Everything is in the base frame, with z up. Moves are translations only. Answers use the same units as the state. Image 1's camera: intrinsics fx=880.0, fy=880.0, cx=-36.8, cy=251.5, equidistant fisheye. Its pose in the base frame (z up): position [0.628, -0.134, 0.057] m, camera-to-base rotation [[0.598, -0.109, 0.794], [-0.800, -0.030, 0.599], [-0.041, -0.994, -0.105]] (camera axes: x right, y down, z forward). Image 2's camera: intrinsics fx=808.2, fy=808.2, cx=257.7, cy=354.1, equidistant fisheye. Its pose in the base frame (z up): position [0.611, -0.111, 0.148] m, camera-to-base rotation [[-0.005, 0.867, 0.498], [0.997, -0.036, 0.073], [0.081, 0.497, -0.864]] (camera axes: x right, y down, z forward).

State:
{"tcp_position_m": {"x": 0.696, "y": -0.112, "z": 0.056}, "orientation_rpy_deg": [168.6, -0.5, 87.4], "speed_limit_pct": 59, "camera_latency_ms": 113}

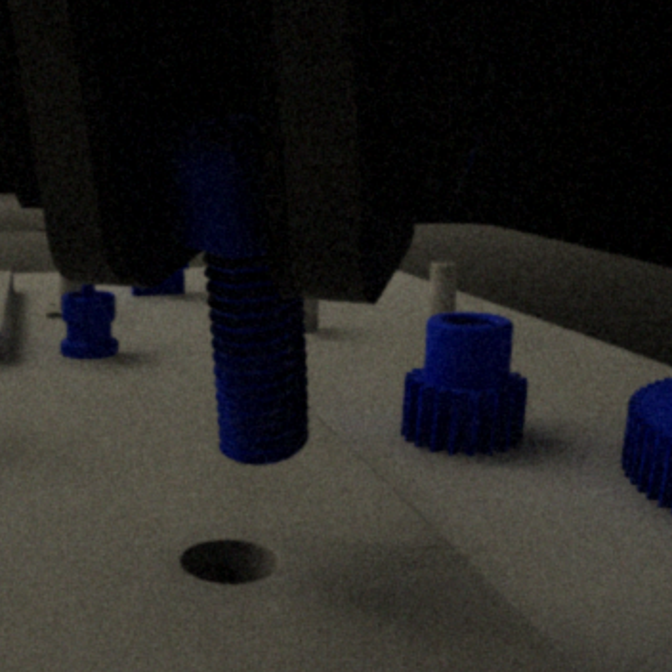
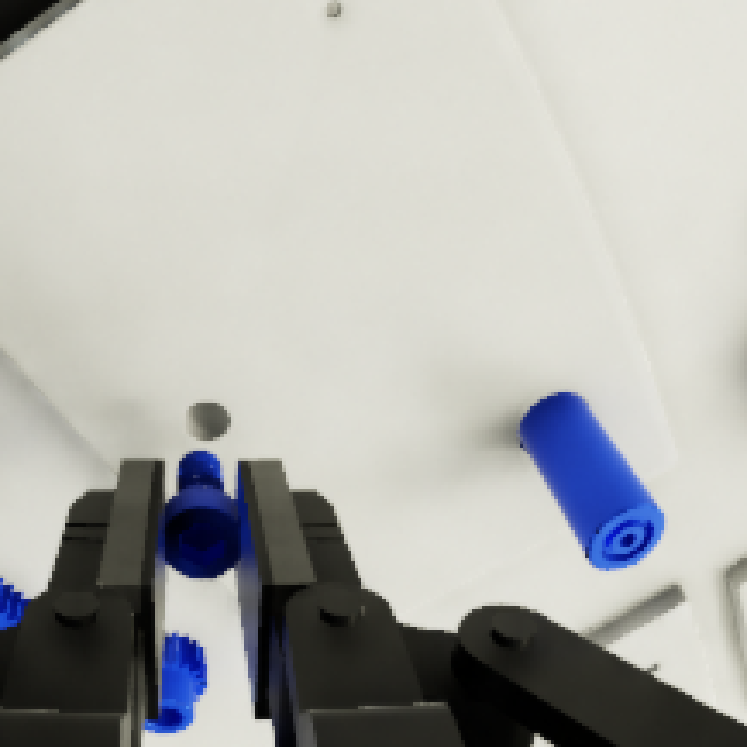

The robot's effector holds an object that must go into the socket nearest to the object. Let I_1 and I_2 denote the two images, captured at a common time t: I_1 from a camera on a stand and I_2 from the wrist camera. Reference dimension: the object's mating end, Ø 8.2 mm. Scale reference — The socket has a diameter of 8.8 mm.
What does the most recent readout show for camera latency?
113 ms
